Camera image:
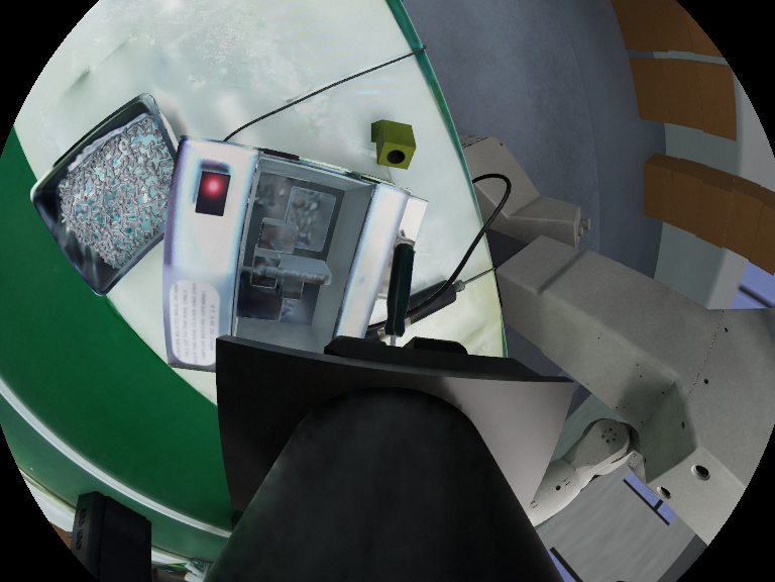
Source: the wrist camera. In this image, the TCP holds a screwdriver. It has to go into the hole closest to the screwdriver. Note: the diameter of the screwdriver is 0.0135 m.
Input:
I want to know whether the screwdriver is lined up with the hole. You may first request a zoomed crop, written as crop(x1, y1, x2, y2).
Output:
crop(240, 90, 500, 350)
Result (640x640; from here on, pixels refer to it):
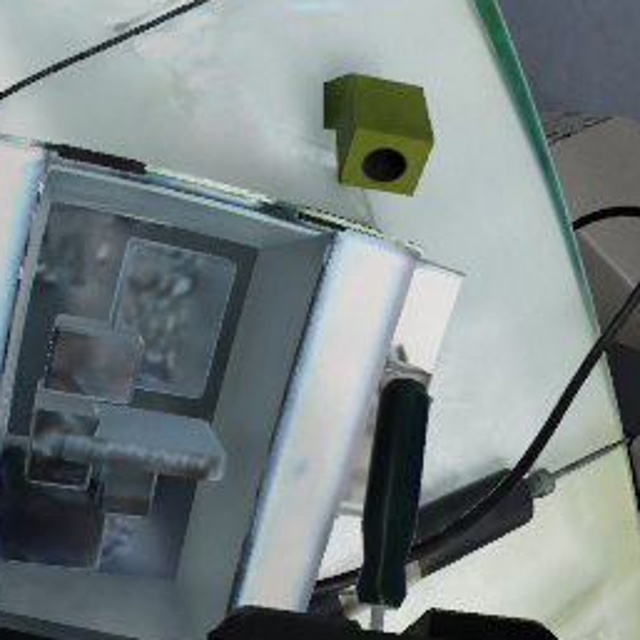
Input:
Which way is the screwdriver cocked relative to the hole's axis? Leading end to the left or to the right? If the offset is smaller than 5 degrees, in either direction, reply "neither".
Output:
right
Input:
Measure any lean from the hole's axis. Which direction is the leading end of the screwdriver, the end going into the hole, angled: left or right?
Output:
right
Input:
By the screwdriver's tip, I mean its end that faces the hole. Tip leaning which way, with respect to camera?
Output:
Toward the camera.
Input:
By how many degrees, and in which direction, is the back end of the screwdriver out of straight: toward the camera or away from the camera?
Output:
8°, away from the camera
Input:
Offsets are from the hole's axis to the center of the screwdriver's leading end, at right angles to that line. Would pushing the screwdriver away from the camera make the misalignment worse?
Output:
Yes
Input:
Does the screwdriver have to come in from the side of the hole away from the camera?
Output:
Yes
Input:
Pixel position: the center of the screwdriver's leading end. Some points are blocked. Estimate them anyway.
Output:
(406, 383)
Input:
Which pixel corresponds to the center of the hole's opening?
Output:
(384, 165)
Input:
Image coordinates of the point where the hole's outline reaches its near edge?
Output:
(382, 148)
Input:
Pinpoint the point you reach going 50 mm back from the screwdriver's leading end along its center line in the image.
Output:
(383, 567)
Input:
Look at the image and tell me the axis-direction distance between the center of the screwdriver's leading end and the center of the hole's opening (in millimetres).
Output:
90.3 mm
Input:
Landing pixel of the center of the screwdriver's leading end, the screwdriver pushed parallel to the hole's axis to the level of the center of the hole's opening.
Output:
(384, 172)
